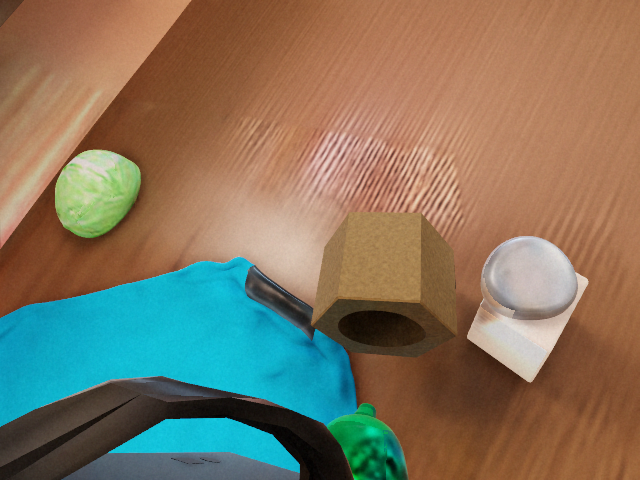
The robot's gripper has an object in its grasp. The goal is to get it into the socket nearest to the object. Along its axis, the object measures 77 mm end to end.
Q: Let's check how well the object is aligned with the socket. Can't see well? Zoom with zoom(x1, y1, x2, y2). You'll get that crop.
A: zoom(220, 150, 550, 480)
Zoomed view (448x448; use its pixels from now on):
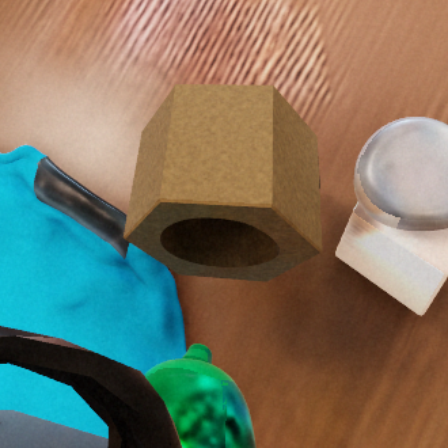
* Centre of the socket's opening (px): [218, 245]
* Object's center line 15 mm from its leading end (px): [190, 421]
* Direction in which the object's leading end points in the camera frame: [0.19, -0.82, 0.54]
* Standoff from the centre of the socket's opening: 25.6 mm
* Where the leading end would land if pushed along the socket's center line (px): [209, 237]

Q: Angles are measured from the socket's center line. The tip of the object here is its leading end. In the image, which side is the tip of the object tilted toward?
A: Right

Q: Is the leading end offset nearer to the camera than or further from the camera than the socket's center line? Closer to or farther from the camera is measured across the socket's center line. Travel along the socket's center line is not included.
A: Nearer

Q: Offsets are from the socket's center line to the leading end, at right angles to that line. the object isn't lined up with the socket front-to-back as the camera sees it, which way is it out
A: forward, toward the camera

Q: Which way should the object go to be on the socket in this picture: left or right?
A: right

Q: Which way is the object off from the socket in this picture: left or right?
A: left

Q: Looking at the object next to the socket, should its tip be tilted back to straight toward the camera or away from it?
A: Its tip should be tilted back away from the camera.

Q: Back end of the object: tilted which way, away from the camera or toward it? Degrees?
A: Away from the camera, 3°
